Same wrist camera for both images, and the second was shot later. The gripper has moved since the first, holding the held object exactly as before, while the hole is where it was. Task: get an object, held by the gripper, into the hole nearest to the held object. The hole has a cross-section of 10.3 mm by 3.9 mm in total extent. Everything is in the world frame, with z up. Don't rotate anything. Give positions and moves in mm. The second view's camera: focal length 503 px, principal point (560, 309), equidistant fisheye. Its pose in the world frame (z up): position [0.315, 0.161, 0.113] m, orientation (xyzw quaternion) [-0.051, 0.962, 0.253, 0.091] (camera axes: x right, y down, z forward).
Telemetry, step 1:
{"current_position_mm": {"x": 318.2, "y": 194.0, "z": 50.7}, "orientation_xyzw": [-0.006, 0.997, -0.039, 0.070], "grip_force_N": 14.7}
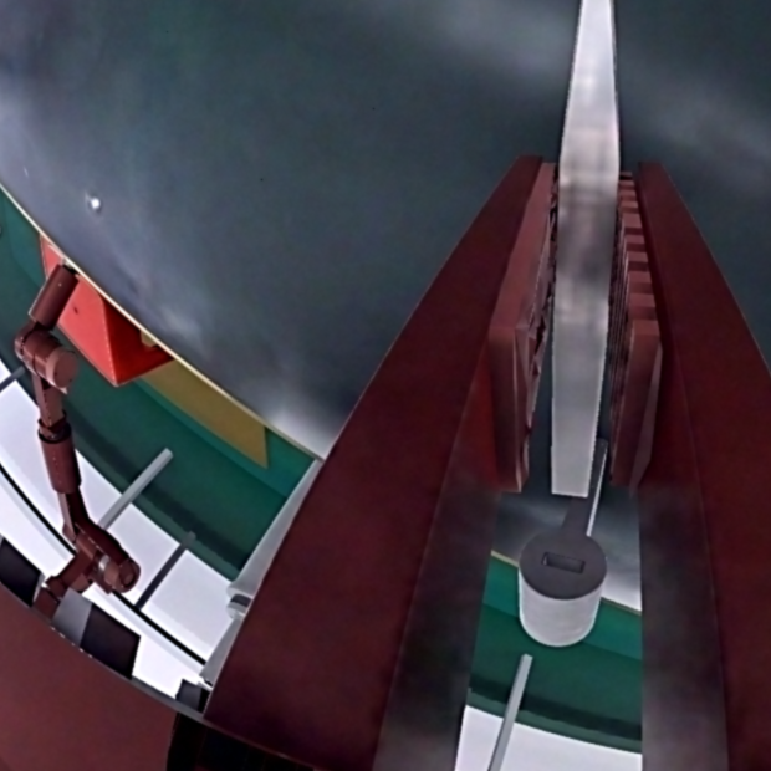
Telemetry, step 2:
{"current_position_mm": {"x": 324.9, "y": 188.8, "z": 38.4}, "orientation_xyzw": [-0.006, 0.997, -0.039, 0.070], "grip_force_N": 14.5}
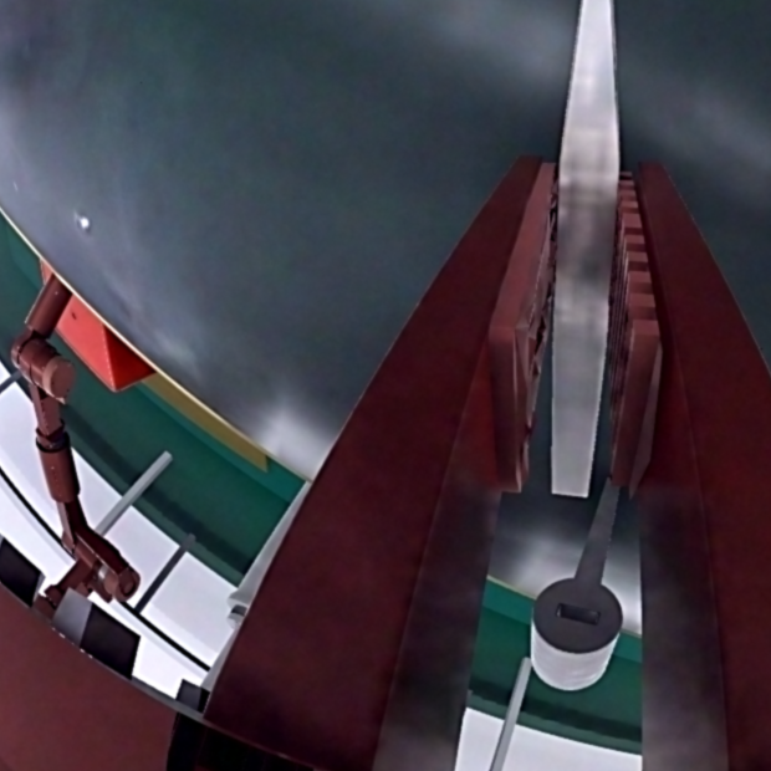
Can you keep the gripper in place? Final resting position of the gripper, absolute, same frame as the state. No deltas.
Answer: {"x": 324.9, "y": 188.8, "z": 38.4}

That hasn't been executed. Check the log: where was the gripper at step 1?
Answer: {"x": 318.2, "y": 194.0, "z": 50.7}
